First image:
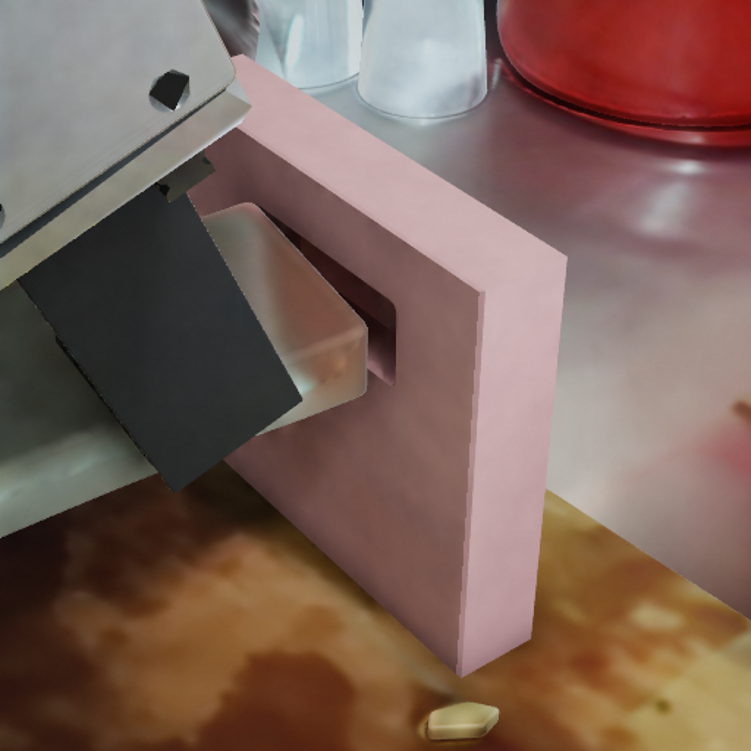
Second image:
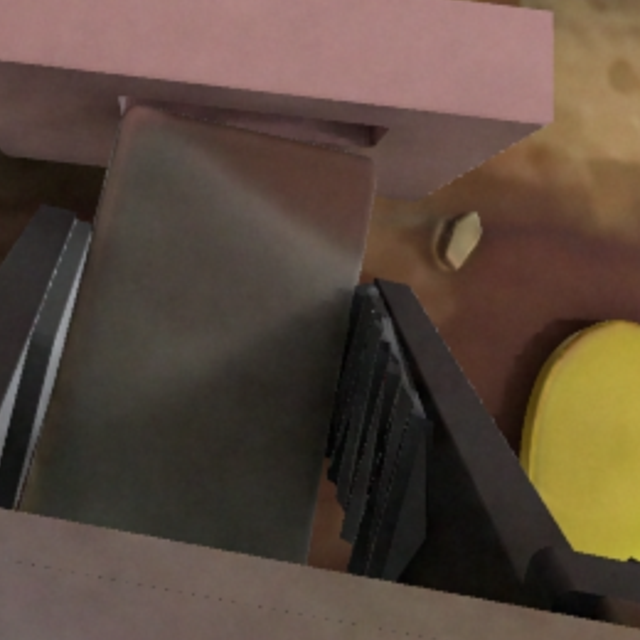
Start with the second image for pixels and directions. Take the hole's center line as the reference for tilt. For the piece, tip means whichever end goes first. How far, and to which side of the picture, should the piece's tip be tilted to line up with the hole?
6° to the left
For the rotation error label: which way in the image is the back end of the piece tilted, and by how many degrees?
Left, 6°
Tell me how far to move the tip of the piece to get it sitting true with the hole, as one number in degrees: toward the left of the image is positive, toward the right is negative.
6°
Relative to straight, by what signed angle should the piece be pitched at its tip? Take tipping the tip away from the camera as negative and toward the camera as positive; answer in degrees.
-3°
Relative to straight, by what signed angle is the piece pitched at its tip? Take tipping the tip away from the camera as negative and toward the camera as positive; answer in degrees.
+3°
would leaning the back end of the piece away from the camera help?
no
